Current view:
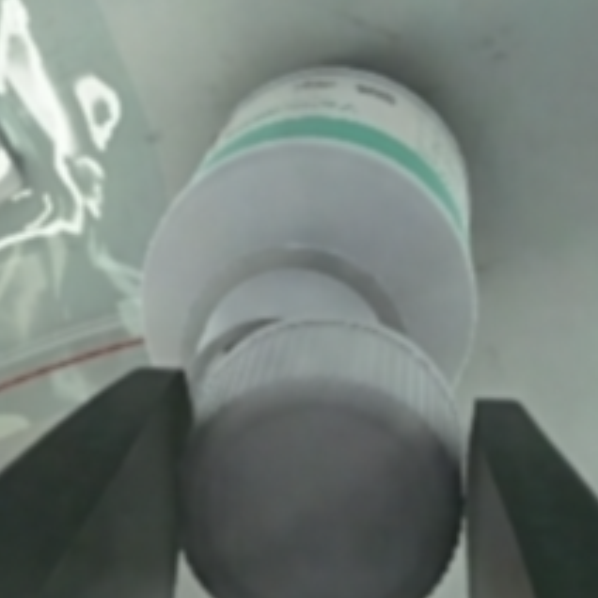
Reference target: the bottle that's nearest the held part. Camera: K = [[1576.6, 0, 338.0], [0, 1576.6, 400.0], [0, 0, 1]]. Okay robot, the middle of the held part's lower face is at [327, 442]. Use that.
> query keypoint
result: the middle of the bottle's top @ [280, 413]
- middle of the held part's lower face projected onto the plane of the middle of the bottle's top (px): [334, 398]
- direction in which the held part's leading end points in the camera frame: [0.04, -0.32, 0.95]
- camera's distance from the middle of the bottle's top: 17.8 cm
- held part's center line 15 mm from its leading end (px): [319, 496]
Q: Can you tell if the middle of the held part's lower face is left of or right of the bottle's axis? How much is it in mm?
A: 6 mm right
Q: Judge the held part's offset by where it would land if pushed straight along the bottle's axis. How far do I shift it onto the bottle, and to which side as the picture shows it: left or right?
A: 6 mm to the left
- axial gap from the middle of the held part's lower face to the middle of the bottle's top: 12 mm
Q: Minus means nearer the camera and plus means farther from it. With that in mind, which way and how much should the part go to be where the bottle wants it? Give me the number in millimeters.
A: +3 mm
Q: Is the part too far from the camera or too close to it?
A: Too close to the camera, by 3 mm.
